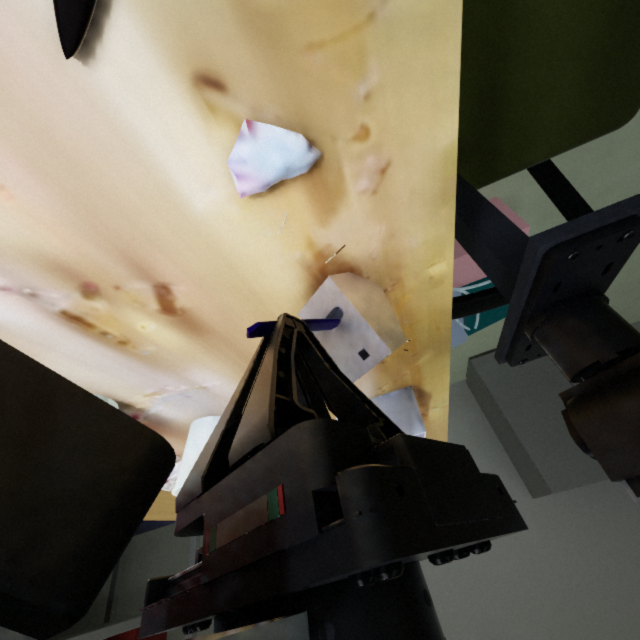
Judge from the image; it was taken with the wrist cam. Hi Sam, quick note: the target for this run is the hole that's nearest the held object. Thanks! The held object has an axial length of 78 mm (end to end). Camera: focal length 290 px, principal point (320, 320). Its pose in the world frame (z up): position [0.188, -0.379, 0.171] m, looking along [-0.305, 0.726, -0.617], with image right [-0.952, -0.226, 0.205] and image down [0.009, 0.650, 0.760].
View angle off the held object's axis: 31 degrees
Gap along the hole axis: 0.2 mm
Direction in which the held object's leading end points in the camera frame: [0.56, -0.02, 0.83]

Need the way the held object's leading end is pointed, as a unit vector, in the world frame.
[-0.78, 0.46, -0.42]

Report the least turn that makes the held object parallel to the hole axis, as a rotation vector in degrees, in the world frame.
[-7, -5, 7]

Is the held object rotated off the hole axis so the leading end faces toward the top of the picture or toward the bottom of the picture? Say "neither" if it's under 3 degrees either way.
Down

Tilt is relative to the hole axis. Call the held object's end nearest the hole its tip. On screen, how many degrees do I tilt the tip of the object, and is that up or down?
10°, up
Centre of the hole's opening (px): (333, 317)

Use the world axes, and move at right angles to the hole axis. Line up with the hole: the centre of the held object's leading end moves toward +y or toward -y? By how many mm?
-y, 2.0 mm
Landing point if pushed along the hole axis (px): (337, 323)
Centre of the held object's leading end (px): (337, 323)

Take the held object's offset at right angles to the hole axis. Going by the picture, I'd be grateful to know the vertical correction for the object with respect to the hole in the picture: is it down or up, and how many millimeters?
Up, 5.1 mm

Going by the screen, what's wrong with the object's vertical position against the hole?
It's low

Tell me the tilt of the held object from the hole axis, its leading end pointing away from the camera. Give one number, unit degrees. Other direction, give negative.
6

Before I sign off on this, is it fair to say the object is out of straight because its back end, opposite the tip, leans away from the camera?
No
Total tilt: 11 degrees
